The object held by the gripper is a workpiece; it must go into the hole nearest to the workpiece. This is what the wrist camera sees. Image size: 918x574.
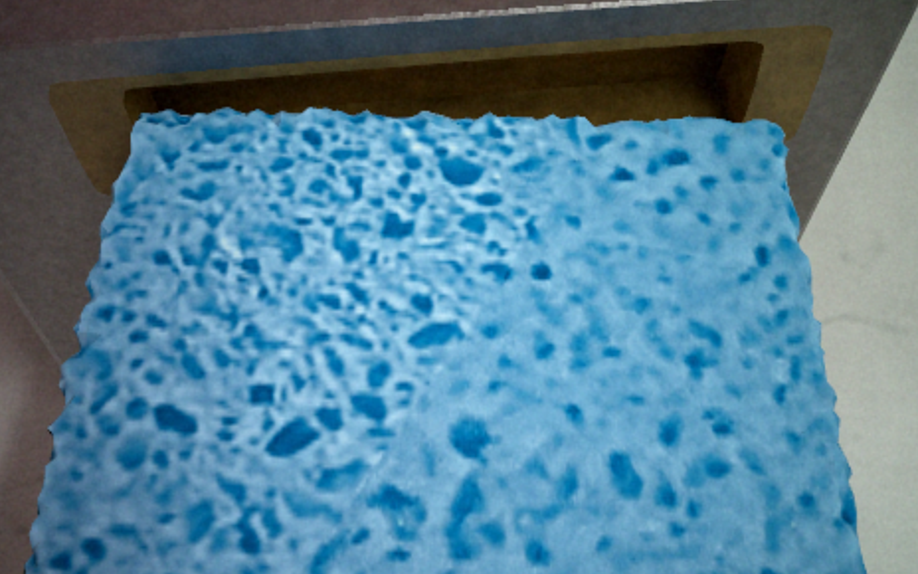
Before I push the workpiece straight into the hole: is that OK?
Not yet. Swing the workpiece's back end 7 deg to the right and 2 deg further from the camera, pivoting on its leading end. Shift the workpiece 0.5 mm to the left. Then push it straight in.
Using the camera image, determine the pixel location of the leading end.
x=459, y=149
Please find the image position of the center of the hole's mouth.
x=450, y=114
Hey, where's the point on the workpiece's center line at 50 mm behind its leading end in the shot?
x=452, y=546
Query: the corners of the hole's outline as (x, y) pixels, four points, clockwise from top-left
x=116, y=86, x=772, y=38, x=736, y=137, x=154, y=183
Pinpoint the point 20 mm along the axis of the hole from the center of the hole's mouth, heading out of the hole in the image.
x=467, y=246
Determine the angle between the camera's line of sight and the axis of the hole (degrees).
50 deg
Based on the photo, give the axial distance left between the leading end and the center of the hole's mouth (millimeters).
5.8 mm
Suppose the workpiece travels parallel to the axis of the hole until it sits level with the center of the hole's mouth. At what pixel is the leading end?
x=454, y=113
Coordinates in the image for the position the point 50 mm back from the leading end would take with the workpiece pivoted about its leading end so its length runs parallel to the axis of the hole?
x=512, y=547
